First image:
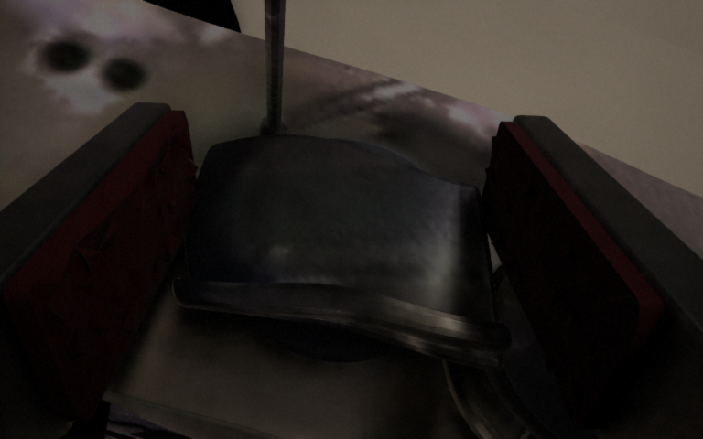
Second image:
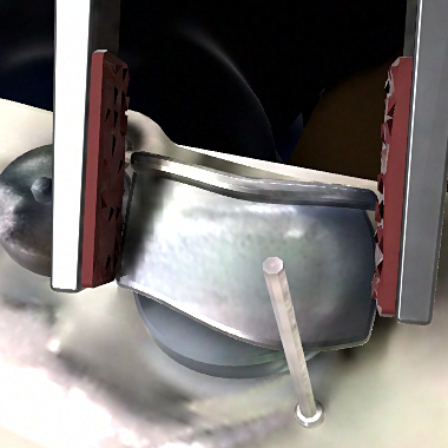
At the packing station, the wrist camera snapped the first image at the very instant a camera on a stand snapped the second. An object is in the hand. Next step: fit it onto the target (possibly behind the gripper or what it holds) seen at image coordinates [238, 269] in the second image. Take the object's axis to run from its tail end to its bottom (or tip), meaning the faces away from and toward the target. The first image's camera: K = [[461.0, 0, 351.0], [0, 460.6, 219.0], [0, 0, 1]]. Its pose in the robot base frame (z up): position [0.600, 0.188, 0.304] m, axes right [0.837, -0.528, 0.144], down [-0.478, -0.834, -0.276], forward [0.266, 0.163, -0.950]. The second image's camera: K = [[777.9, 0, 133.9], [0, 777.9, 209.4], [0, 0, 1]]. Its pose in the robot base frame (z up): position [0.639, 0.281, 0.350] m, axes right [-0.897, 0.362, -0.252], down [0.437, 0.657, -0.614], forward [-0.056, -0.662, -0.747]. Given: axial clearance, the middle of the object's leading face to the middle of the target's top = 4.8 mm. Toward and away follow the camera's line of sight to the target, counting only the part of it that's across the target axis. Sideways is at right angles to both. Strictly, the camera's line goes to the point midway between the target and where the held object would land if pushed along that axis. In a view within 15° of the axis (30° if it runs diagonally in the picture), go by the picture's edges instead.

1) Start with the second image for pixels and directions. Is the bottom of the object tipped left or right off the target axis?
left

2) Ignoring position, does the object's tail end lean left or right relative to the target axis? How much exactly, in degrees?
right, 3.1°

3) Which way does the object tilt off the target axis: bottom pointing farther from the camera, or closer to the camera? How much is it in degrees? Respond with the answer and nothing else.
farther, 10.6°
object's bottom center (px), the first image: [345, 234]
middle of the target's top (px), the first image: [346, 240]
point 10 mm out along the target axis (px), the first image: [355, 225]
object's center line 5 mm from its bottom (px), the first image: [346, 221]
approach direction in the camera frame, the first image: [-0.14, 0.28, 0.95]
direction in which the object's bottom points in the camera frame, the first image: [-0.03, 0.43, 0.90]
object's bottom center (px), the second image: [239, 254]
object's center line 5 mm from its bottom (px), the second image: [237, 242]
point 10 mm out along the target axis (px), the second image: [230, 238]
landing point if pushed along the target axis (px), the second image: [242, 269]
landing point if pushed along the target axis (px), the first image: [341, 241]

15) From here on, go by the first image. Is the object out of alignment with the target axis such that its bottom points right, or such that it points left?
right

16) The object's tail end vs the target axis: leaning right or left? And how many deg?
left, 9.8°
